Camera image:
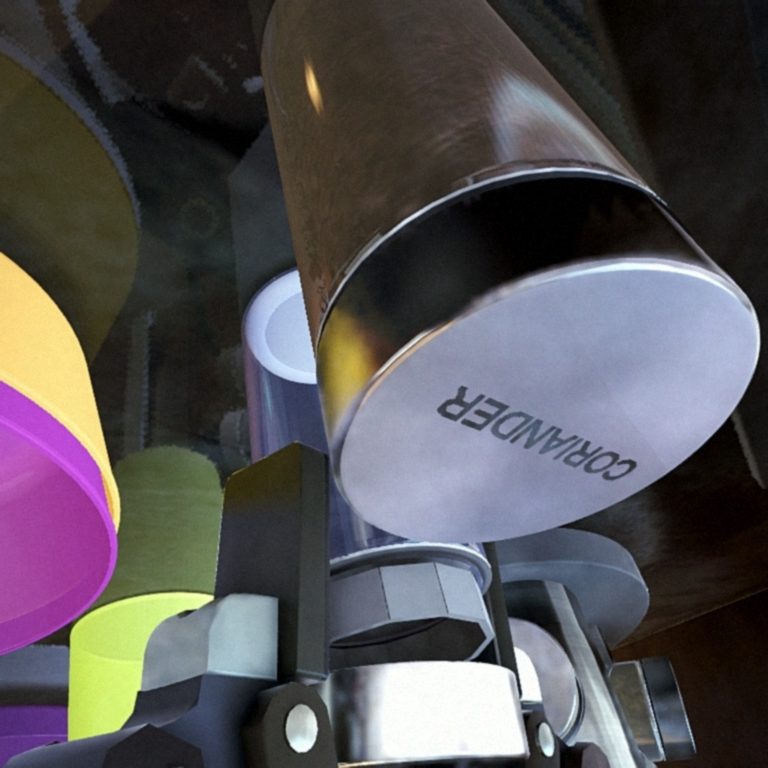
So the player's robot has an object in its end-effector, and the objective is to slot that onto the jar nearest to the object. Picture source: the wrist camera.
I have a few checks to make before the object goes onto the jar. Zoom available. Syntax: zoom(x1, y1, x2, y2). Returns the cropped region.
zoom(190, 308, 650, 768)
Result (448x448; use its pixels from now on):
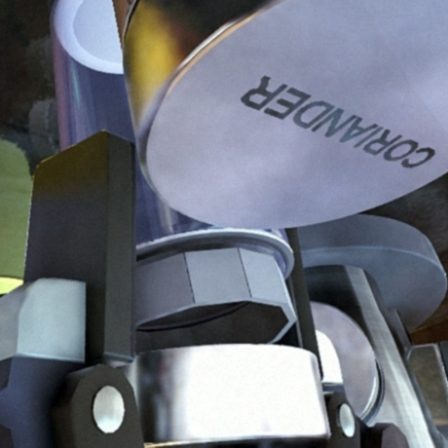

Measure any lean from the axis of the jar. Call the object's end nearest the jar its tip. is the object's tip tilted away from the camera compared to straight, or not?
no

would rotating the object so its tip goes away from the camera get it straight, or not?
yes

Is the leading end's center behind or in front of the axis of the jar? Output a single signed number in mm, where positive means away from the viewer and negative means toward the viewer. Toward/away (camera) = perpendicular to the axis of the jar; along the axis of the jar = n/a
0.4

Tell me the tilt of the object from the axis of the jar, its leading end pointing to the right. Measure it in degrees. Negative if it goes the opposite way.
7.4

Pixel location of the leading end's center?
[194, 371]

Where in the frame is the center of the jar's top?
[197, 342]

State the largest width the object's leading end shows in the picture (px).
248

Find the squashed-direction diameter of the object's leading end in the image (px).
45

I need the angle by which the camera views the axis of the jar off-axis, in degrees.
72.7

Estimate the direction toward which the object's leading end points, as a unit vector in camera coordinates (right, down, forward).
[-0.08, -0.82, 0.57]

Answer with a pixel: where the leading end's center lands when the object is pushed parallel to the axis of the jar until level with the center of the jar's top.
[188, 344]

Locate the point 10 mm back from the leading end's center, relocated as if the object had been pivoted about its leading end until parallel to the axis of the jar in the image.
[206, 434]
